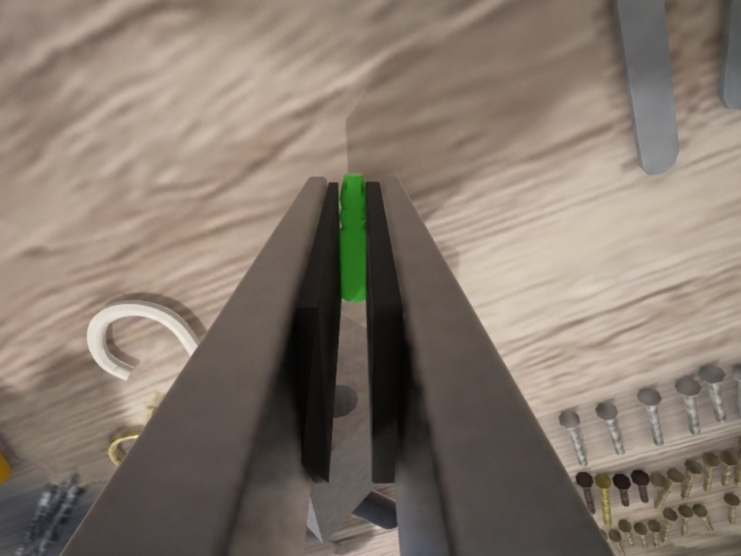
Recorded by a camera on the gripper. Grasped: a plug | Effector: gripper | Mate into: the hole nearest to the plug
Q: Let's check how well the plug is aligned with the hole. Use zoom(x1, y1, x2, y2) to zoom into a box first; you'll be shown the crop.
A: zoom(140, 120, 520, 500)
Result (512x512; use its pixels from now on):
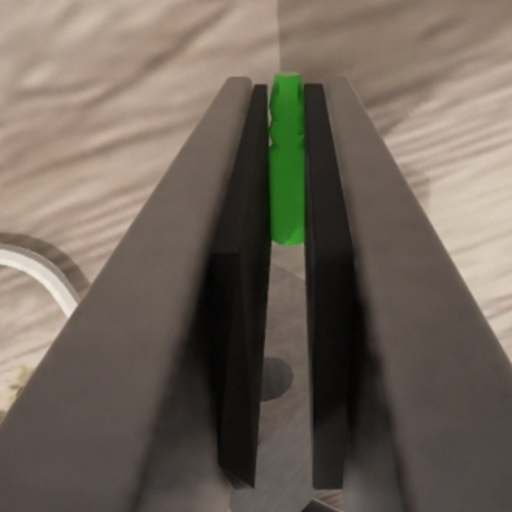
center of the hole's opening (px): (266, 378)
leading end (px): (289, 236)
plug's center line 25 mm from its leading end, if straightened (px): (274, 101)
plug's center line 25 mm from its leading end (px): (287, 93)
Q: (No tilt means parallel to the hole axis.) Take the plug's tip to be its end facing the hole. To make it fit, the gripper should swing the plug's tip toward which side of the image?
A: Right
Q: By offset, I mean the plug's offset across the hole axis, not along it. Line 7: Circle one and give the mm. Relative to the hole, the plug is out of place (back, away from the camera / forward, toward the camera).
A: Back, away from the camera, 16.0 mm
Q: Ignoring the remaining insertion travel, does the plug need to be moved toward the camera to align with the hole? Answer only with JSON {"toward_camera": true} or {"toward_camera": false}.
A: {"toward_camera": true}
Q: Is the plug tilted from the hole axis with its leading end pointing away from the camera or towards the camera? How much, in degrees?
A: towards, 8°
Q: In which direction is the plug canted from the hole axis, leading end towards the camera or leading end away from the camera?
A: towards
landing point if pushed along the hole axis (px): (297, 306)
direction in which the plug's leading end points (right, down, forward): [0.00, 0.91, 0.41]
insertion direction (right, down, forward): [0.07, 0.84, 0.54]
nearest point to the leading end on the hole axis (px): (253, 304)
